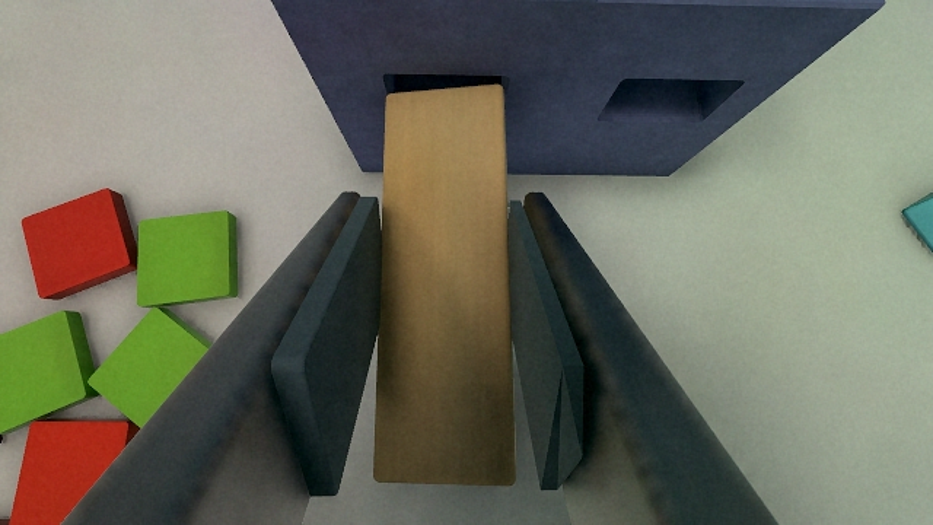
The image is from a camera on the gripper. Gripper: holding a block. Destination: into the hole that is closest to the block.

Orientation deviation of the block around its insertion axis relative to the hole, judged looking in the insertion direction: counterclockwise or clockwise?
counterclockwise
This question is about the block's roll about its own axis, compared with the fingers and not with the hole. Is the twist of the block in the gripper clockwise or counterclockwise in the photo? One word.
counterclockwise
